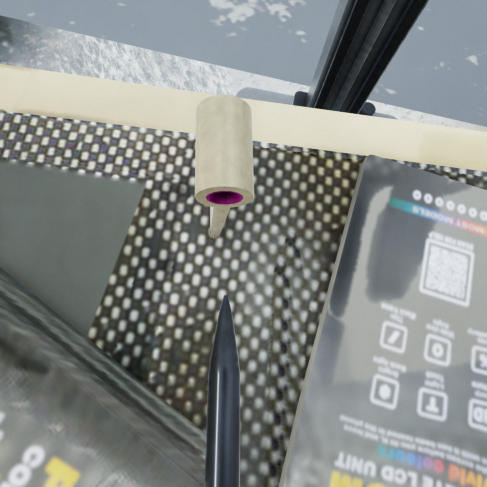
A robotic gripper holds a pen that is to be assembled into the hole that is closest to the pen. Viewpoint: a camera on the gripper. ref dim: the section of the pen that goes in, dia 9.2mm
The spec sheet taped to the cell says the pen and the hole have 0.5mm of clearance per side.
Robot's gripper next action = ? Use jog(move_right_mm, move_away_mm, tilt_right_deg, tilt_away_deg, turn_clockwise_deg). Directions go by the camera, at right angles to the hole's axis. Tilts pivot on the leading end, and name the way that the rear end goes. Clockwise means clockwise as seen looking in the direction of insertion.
jog(-0.1, -6.3, 2, 6, 0)
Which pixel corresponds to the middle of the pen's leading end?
(225, 295)
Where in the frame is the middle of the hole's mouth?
(224, 198)
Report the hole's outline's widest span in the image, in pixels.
33 px
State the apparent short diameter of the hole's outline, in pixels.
12 px
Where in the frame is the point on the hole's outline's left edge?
(208, 198)
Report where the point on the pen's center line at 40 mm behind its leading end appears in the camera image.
(222, 444)
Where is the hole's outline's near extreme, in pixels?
(224, 191)
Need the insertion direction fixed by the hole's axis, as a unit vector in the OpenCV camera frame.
[-0.02, -0.97, 0.22]
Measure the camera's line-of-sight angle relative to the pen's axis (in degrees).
81°
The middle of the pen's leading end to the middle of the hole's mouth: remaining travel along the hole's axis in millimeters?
29.6 mm
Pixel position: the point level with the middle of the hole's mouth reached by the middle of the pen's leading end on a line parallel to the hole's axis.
(225, 205)
